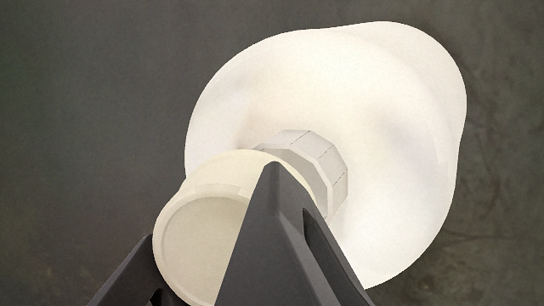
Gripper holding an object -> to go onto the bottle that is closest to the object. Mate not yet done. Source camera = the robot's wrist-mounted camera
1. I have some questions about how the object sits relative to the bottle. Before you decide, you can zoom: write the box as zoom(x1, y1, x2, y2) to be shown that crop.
zoom(120, 56, 370, 306)
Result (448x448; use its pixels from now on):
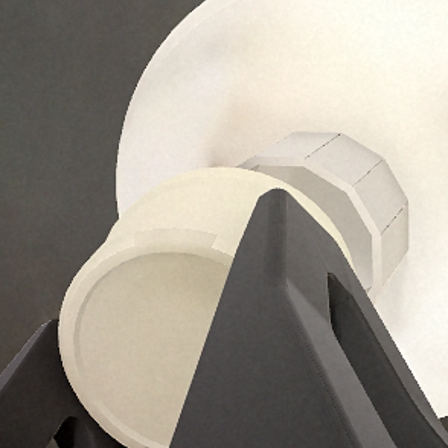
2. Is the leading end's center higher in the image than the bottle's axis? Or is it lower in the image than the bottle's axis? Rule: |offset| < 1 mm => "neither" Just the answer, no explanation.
Lower
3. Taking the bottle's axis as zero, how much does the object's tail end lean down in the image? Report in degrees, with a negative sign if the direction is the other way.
+4
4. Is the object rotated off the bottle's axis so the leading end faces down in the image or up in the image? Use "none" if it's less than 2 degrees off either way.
Up
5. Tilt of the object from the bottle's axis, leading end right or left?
Left
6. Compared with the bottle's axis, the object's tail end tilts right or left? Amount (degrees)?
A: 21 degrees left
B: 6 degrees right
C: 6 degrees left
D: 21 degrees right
B
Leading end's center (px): [230, 285]
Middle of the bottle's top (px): [283, 255]
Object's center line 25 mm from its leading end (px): [184, 357]
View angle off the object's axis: 27 degrees
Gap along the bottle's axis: 3 mm
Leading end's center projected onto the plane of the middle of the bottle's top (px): [238, 279]
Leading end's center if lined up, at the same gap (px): [276, 261]
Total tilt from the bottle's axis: 8 degrees
